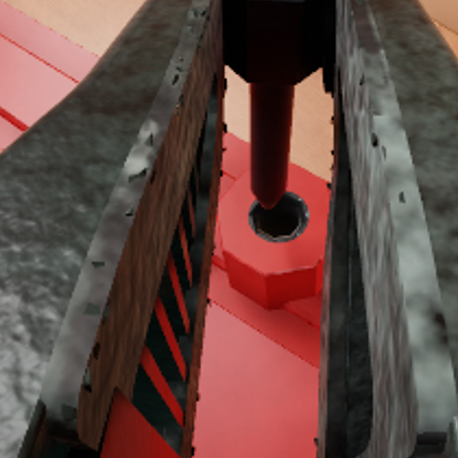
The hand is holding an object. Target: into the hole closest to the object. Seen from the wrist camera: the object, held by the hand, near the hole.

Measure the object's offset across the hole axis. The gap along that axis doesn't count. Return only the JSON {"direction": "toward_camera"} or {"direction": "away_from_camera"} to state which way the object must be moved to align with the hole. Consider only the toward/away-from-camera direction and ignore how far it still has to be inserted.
{"direction": "away_from_camera"}
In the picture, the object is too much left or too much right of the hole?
Too much left
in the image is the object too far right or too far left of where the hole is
too far left
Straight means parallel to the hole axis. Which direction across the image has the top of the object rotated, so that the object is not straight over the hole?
Right
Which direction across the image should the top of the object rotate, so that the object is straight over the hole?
Left
